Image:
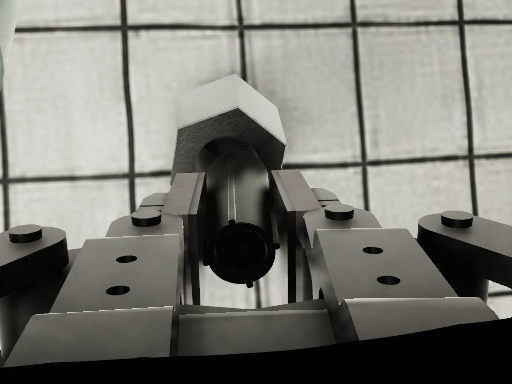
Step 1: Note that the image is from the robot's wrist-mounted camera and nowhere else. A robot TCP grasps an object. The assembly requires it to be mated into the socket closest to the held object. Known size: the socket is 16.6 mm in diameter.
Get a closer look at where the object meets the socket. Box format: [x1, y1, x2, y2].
[100, 110, 320, 330]
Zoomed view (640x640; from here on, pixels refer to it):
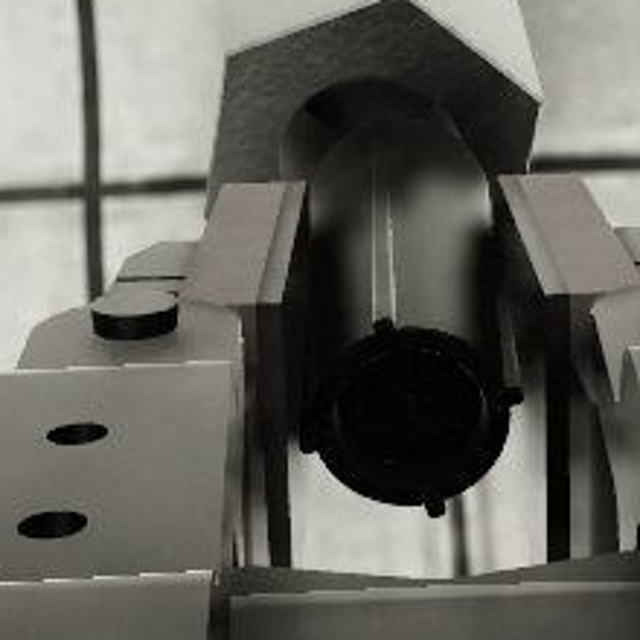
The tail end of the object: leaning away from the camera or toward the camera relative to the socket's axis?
Toward
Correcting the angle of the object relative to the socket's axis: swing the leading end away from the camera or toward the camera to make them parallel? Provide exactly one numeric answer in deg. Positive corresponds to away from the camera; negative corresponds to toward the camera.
-5
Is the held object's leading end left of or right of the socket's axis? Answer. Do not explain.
Right
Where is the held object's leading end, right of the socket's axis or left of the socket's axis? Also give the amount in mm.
2 mm right
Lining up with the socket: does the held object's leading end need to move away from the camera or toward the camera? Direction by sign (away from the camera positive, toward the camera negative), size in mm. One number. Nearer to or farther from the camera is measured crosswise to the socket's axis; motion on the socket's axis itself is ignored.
-2
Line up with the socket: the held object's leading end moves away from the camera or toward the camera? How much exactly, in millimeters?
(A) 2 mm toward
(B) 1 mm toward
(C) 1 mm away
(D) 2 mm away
A
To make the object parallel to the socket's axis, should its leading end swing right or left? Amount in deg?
0 deg
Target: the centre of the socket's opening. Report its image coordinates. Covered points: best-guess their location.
(371, 162)
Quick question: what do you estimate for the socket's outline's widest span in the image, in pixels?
185
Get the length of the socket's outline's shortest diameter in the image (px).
168
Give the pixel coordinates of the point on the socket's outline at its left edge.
(278, 166)
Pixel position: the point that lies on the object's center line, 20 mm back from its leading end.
(404, 292)
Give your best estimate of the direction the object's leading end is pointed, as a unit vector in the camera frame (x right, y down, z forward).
[-0.05, -0.37, 0.93]
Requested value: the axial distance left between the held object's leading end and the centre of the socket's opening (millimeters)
4
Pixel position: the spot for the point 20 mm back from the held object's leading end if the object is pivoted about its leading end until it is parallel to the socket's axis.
(407, 310)
